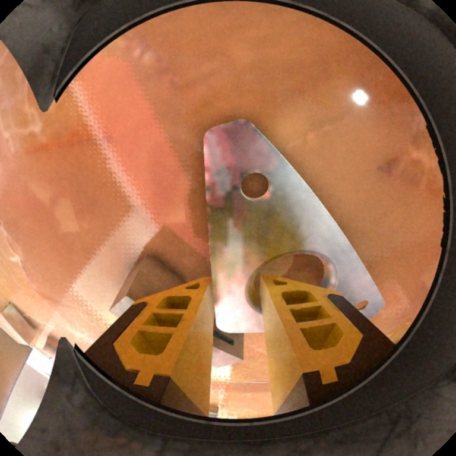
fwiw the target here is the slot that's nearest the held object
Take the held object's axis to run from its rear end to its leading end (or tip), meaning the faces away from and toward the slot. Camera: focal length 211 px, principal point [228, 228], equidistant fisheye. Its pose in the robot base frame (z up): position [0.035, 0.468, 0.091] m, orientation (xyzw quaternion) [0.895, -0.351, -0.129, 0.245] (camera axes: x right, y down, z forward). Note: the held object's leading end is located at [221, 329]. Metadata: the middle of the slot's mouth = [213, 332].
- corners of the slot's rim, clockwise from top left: [192, 316], [233, 340], [233, 346], [190, 323]
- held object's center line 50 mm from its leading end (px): [296, 285]
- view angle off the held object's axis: 51 degrees
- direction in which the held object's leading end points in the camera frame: [-0.70, 0.61, 0.37]
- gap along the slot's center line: 11.1 mm
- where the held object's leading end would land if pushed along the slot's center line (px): [208, 334]
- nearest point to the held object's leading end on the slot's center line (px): [227, 327]

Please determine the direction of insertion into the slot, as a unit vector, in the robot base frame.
[-1.00, 0.00, 0.00]

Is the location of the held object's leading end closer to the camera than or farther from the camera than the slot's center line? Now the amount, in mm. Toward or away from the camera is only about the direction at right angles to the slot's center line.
closer, 5.6 mm

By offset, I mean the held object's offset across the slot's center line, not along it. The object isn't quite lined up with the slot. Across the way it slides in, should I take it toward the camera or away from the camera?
away

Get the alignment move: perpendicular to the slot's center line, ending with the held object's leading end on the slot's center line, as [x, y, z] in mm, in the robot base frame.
[0.0, -4.3, -3.5]

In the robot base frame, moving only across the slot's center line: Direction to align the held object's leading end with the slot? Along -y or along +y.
-y

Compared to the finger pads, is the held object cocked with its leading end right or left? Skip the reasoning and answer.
left

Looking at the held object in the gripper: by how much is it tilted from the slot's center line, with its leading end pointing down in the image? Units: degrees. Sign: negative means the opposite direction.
4

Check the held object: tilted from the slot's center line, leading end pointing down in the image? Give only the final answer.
yes

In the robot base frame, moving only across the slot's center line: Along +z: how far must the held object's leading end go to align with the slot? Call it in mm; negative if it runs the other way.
-3.5
